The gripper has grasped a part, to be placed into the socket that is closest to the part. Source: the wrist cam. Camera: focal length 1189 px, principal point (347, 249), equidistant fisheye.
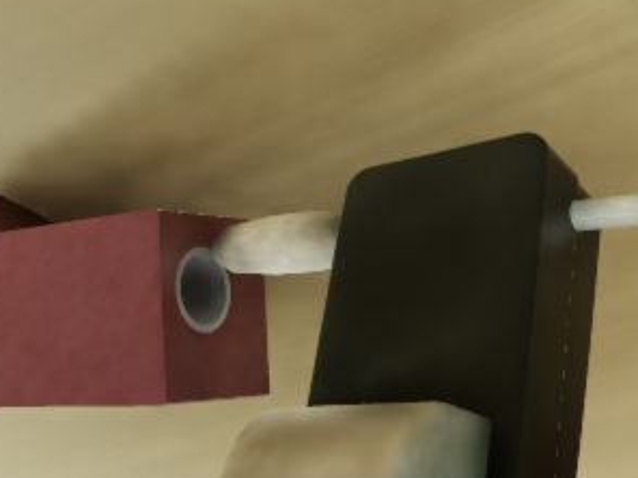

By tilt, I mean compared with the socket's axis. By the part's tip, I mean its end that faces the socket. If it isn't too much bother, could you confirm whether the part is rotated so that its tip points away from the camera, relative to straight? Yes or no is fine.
Yes

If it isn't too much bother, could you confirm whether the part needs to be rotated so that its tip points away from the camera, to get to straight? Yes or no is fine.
No

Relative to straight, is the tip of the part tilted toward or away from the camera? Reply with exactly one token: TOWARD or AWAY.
AWAY

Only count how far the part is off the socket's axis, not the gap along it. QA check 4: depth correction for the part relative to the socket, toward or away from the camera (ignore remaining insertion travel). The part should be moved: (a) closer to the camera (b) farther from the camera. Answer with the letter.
a

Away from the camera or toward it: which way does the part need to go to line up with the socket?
toward

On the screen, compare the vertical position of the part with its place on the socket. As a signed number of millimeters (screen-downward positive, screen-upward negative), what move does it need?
+4 mm

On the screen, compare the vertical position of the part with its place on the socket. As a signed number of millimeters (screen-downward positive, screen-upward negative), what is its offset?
-4 mm
